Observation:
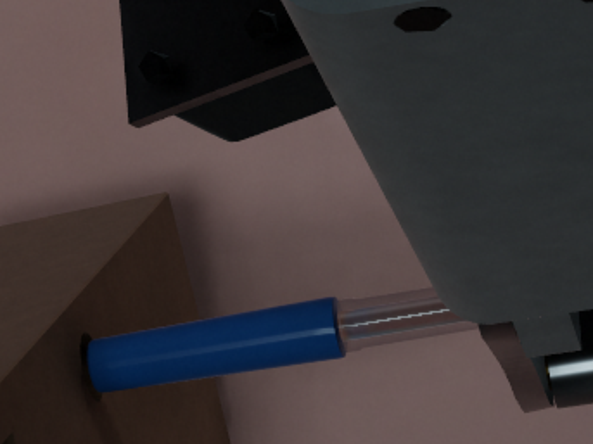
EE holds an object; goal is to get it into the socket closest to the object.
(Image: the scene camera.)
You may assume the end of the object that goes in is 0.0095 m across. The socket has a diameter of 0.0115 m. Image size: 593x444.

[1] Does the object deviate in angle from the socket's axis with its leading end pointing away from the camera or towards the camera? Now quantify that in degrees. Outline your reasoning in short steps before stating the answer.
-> Leading end at (93, 367)
50 mm back along its center line: (396, 317)
If it were straight, that would be at (394, 308)
The difference has a component of 0.7 px away from the camera
At about 1.1 px/mm, that's 0.7 / 1.1 = 0.6 mm
Its back end leans asin(0.6 / 50) = 1° that way, so its leading end points towards the camera
So: Towards, 1°

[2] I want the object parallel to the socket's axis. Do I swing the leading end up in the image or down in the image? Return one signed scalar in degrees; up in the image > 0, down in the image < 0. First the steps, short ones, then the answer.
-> Leading end at (93, 367)
50 mm back along its center line: (396, 317)
If it were straight, that would be at (394, 308)
The difference has a component of 9.4 px down in the image
At about 6.35 px/mm, that's 9.4 / 6.35 = 1.5 mm
Its back end leans asin(1.5 / 50) = 2° that way, so its leading end points up in the image
So: -2

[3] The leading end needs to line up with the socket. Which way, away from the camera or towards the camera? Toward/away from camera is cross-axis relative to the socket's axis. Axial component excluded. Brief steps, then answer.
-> Leading end at (93, 367), socket at (91, 367)
Gap along the axis ≈ 2.1 mm
Pushed straight in, it lands at (80, 369)
Its miss has a component of 11.0 px towards the camera
Scale that way ≈ 1.65 px/mm
Offset = 11.0 / 1.65 = 6.7 mm
So: Away

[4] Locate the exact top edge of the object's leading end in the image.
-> (88, 339)

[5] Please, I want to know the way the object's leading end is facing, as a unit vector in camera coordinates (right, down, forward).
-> [-0.96, 0.15, 0.22]
